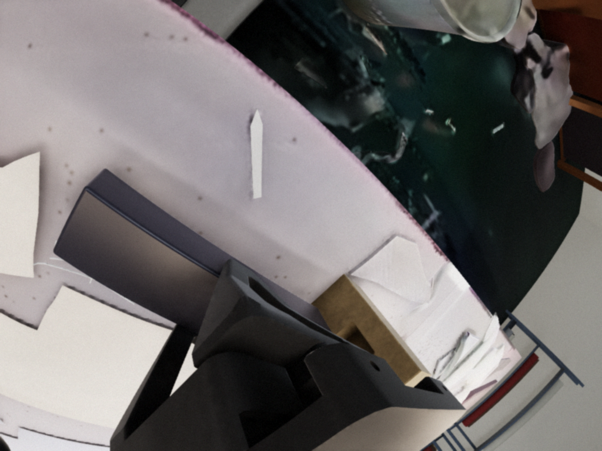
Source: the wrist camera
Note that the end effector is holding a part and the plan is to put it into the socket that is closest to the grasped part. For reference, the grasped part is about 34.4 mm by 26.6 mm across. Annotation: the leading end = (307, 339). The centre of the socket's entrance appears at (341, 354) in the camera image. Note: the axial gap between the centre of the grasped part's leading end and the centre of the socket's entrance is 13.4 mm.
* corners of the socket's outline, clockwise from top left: (311, 354), (352, 320), (375, 352), (330, 388)
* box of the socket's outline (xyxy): [311, 320, 375, 388]
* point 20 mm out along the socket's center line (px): (324, 347)
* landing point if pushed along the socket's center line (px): (318, 344)

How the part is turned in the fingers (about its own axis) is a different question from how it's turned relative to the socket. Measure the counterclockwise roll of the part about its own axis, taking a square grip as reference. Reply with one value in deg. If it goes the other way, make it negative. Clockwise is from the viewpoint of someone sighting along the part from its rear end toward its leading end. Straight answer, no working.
-2

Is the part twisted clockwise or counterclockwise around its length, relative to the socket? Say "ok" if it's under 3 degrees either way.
ok

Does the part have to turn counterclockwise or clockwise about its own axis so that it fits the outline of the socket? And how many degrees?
1 degree clockwise

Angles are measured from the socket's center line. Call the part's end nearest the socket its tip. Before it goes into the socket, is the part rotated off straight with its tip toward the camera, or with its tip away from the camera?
It's rotated with its tip toward the camera.

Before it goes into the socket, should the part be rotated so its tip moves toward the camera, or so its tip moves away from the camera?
It should be rotated so its tip moves away from the camera.

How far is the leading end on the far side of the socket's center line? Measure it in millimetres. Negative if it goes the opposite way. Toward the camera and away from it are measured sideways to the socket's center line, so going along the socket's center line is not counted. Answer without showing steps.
+19.4
